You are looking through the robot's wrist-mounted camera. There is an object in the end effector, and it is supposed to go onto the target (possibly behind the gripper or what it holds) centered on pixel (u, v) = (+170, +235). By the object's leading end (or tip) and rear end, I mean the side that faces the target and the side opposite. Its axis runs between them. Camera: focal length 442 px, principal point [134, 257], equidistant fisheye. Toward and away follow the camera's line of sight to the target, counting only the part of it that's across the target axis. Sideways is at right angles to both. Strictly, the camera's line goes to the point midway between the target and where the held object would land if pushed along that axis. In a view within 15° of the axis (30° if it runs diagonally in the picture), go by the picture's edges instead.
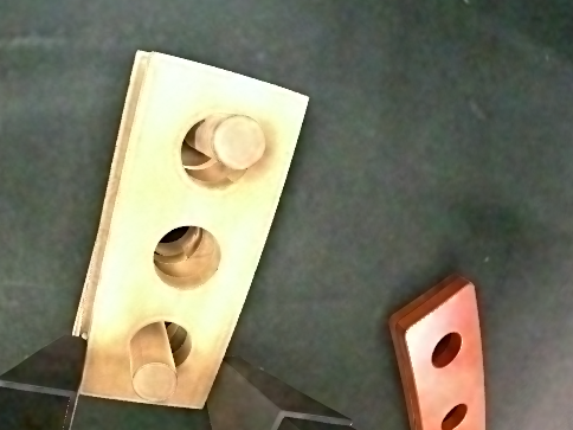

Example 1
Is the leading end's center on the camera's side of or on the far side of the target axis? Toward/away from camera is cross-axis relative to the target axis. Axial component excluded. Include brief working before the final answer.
Leading end at [180, 250], target at [170, 235]
Gap along the axis ≈ 5.0 mm
Pushed straight on, it lands at [176, 243]
Its miss has a component of 9.4 px away from the camera
Scale that way ≈ 4.67 px/mm
Offset = 9.4 / 4.67 = 2.0 mm
Answer: Far side

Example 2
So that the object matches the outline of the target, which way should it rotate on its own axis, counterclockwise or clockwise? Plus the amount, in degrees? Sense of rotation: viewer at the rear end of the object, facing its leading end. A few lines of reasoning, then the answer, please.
Across its leading end, its midline runs from [107, 237] to [246, 263]
Matched to the target, that would run from [107, 237] to [247, 263]
So it's rolled about 0°
Answer: 0 degrees

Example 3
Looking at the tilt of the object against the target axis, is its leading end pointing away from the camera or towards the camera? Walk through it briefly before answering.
If it were straight, the object would be seen about 21° from end-on
It's seen about 25° from end-on
Its rear end leans 25 - 21 = 4° away from the camera, so its leading end points towards the camera
Answer: Towards

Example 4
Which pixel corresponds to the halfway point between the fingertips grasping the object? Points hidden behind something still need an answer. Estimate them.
[150, 353]

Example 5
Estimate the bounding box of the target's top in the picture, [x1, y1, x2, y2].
[71, 47, 279, 385]

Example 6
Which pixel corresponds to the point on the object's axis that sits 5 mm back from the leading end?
[184, 261]

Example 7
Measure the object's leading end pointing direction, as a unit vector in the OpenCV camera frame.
[-0.07, -0.39, 0.92]
